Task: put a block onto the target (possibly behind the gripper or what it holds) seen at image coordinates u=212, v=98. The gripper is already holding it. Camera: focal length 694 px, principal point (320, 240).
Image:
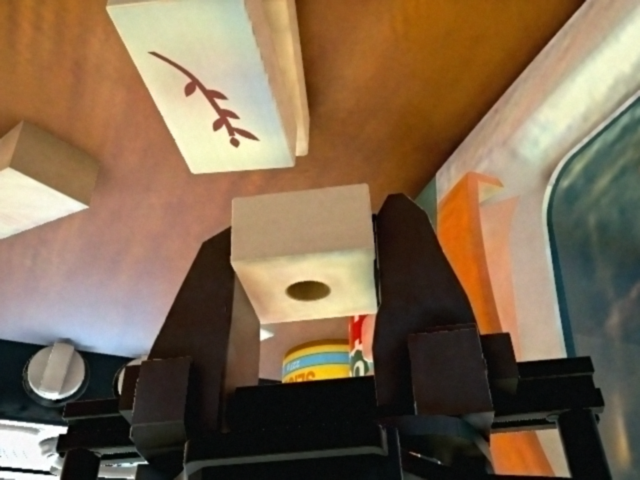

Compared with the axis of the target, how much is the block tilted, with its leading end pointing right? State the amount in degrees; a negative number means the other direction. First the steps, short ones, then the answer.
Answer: Leading end at (309, 227)
10 mm back along its center line: (310, 266)
If it were straight, that would be at (307, 266)
The difference has a component of 3.2 px right
At about 4.53 px/mm, that's 3.2 / 4.53 = 0.7 mm
Its back end leans asin(0.7 / 10) = 4° that way, so its leading end points left
Final answer: -4
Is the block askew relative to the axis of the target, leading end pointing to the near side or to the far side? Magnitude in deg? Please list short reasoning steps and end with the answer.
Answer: If it were straight, the block would be seen about 58° from end-on
It's seen about 58° from end-on
Its back end leans 58 - 58 = 0°
Final answer: 0°
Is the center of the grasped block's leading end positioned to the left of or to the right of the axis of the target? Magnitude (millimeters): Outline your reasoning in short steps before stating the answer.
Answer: Leading end at (309, 227), target at (212, 98)
Gap along the axis ≈ 35.5 mm
Pushed straight on, it lands at (314, 109)
Its miss has a component of 102.2 px right
Scale that way ≈ 3.99 px/mm
Offset = 102.2 / 3.99 = 25.6 mm
Final answer: Right, 25.6 mm
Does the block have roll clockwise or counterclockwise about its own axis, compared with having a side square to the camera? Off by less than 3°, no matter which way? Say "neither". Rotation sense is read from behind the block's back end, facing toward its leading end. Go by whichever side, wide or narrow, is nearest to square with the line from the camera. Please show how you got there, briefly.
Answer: Across its leading end, its midline runs from (247, 234) to (372, 221)
Square to the camera, that would run from (246, 230) to (372, 225)
So it's rolled about 7° counterclockwise
Final answer: Counterclockwise
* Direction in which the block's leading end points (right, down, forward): [-0.04, -0.85, 0.52]
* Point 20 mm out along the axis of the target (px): (203, 162)
